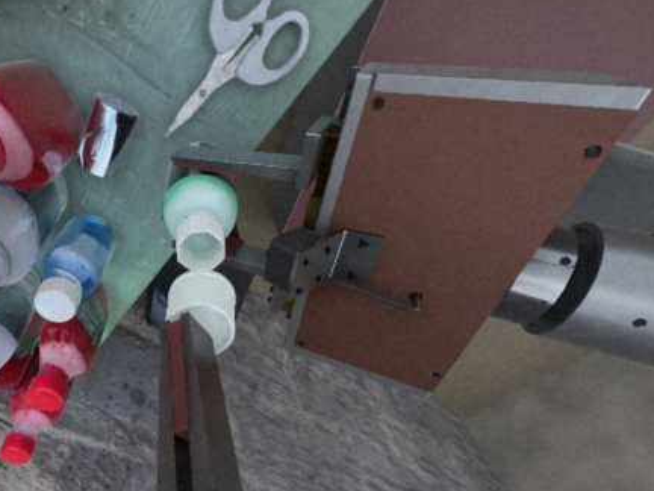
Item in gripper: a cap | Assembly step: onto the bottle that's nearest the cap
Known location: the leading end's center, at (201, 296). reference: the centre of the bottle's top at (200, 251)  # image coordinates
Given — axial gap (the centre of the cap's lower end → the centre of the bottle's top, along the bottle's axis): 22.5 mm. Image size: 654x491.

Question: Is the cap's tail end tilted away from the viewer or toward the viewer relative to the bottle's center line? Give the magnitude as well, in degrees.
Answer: Toward, 3.7°
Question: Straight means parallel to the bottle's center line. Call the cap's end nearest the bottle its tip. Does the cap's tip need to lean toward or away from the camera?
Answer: It needs to lean toward the camera.
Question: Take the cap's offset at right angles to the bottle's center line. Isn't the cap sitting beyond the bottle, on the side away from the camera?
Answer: Yes
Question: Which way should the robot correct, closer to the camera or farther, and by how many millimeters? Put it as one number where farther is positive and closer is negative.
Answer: -11.1 mm
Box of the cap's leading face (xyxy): [169, 267, 235, 322]
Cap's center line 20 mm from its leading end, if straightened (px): (202, 325)
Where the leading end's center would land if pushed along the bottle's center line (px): (201, 269)
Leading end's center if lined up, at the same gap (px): (201, 277)
